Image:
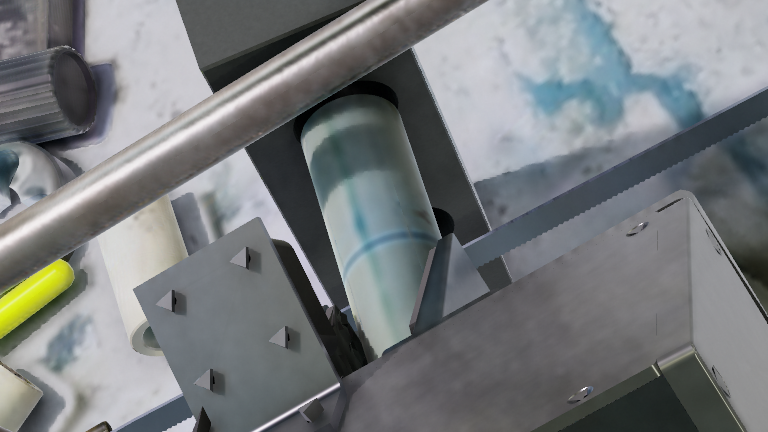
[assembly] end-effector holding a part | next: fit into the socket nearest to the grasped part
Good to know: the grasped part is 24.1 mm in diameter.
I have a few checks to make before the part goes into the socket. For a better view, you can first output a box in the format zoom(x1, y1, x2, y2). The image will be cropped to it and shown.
zoom(170, 0, 560, 390)
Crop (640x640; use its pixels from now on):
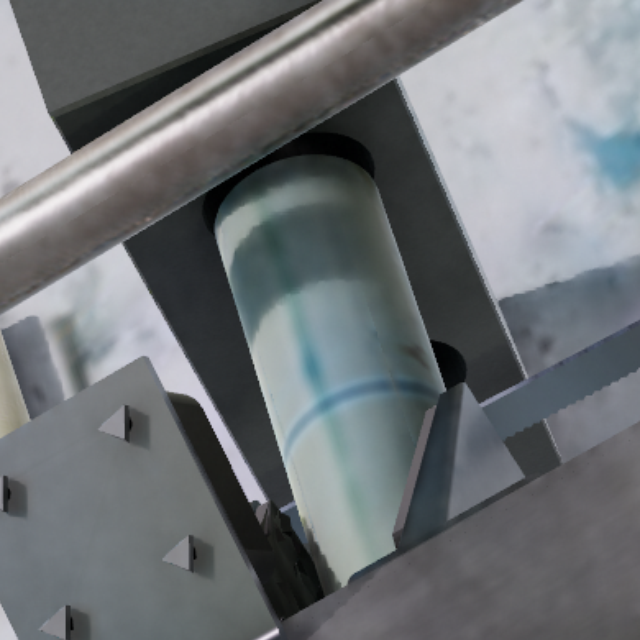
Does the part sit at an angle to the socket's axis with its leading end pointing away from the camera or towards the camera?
away
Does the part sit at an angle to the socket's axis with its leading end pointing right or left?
right
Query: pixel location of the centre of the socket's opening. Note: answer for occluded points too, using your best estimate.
(288, 191)
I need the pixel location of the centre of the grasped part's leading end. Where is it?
(296, 212)
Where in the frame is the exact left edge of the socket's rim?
(204, 223)
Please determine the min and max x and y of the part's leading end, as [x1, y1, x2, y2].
[213, 152, 378, 272]
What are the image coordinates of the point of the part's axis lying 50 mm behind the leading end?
(380, 473)
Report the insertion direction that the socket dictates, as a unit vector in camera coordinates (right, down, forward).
[-0.30, -0.78, 0.54]
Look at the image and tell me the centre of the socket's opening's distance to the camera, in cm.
63.1 cm
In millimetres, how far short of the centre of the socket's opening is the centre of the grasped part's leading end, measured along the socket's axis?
4 mm
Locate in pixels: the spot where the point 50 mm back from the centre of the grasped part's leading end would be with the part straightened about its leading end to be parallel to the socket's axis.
(403, 493)
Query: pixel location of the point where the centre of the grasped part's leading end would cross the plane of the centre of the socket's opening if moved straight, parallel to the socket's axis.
(288, 192)
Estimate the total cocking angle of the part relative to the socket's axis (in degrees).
7.6°
